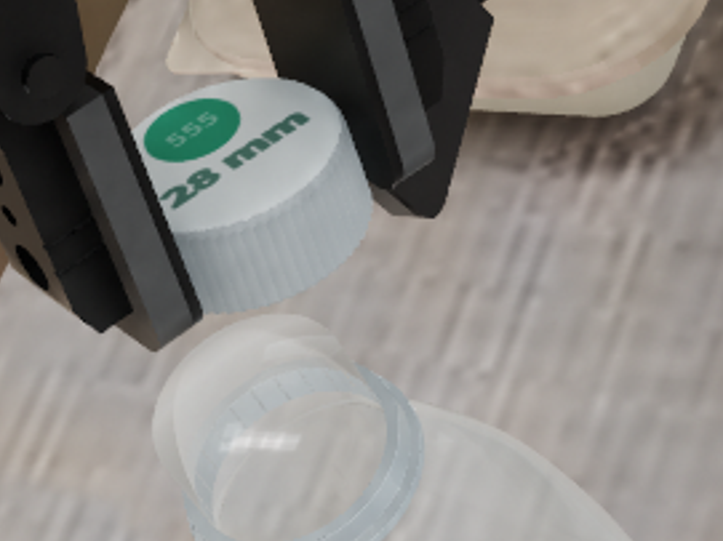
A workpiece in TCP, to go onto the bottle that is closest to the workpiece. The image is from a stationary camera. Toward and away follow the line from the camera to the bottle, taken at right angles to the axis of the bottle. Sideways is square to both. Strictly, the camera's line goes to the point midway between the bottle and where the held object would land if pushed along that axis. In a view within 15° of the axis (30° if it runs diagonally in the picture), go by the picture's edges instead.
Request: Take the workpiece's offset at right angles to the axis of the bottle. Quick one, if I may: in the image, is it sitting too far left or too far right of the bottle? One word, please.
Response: right
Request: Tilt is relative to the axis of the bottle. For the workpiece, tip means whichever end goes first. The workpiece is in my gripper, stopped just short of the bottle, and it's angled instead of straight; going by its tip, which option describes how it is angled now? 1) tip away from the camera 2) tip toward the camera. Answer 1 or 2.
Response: 2
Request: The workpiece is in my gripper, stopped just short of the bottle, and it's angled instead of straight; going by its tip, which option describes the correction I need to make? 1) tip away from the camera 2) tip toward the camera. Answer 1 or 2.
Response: 1
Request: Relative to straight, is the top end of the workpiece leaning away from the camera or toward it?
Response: It leans 6 degrees away from the camera.
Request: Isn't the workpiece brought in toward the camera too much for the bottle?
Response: No
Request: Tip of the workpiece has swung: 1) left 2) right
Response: 1
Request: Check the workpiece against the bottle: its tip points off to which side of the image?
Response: Left
